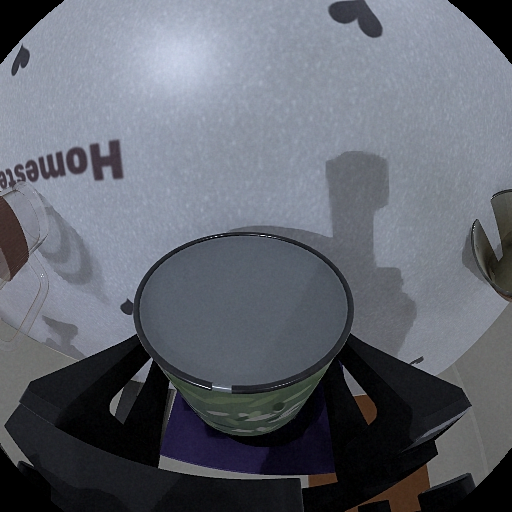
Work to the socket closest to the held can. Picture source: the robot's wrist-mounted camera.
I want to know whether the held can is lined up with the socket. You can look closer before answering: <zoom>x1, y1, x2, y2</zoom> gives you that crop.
<zoom>140, 210, 420, 490</zoom>
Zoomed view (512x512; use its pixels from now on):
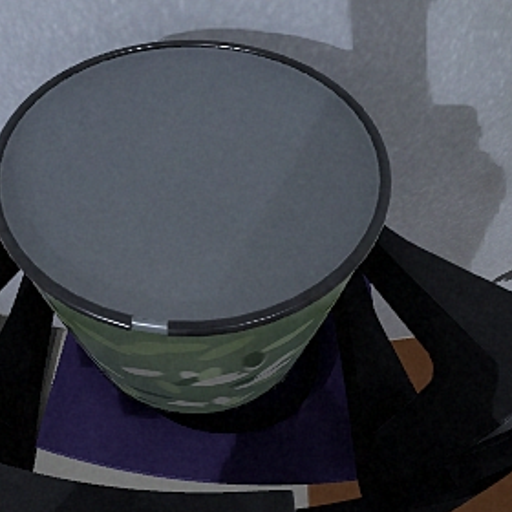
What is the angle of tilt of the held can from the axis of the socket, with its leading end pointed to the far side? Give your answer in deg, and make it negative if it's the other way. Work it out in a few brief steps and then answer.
If it were straight, the held can would be seen about 22° from end-on
It's seen about 23° from end-on
Its rear end leans 23 - 22 = 1° to the far side, so its leading end points to the near side
=> -1
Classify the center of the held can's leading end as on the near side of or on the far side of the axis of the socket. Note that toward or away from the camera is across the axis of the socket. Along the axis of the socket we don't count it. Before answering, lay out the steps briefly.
Leading end at x=194, y=309, socket at x=227, y=326
Gap along the axis ≈ 4.2 mm
Pushed straight in, it lands at x=194, y=314
Its miss has a component of 11.6 px to the far side
Scale that way ≈ 2.68 px/mm
Offset = 11.6 / 2.68 = 4.3 mm
=> Far side
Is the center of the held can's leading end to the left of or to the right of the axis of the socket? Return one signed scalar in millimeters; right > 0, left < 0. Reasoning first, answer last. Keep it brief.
Leading end at x=194, y=309, socket at x=227, y=326
Gap along the axis ≈ 4.2 mm
Pushed straight in, it lands at x=194, y=314
Its miss has a component of 33.6 px left
Scale that way ≈ 3.04 px/mm
Offset = 33.6 / 3.04 = 11.1 mm
=> -11.1
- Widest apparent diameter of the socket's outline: 227 px
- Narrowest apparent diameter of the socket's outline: 195 px
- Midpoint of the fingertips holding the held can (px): x=192, y=214
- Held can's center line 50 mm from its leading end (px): x=190, y=224
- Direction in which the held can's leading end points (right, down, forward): [-0.02, 0.82, 0.57]
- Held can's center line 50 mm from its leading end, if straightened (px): x=189, y=226
